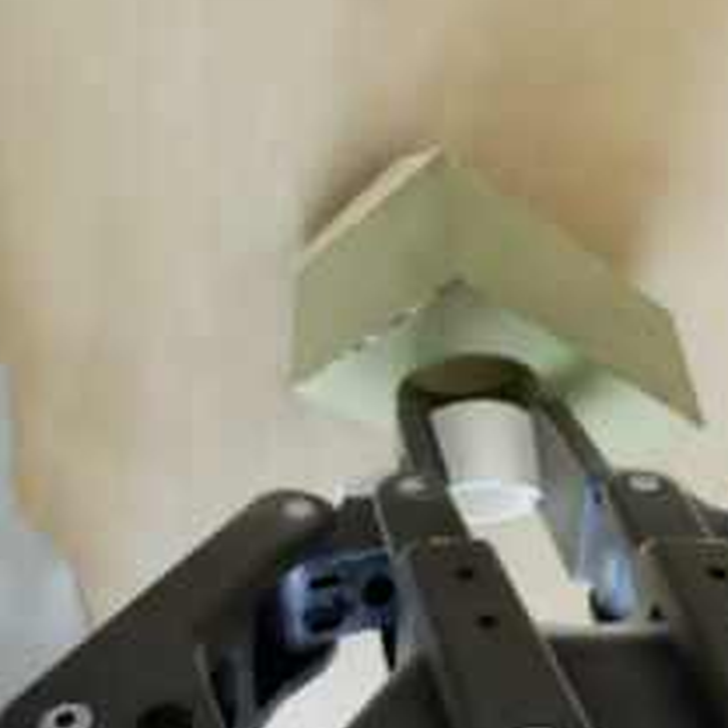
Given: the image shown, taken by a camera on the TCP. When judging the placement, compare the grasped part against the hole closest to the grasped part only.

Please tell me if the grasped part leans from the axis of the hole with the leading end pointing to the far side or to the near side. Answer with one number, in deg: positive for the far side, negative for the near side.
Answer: -5.7

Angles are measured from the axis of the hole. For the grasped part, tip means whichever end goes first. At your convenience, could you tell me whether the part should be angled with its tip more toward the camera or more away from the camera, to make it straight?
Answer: Away

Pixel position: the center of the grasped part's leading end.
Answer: [471, 423]

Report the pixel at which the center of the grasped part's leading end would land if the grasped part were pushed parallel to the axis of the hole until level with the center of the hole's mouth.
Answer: [469, 411]

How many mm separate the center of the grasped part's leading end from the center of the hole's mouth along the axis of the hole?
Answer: 3.2 mm

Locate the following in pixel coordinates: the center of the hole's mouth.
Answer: [467, 394]

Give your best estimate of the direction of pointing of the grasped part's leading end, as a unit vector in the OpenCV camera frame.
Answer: [-0.02, -0.88, 0.48]

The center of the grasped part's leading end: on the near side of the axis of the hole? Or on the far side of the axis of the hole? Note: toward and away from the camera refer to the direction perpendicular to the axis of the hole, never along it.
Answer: Far side

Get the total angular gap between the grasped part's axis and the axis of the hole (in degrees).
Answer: 5.7
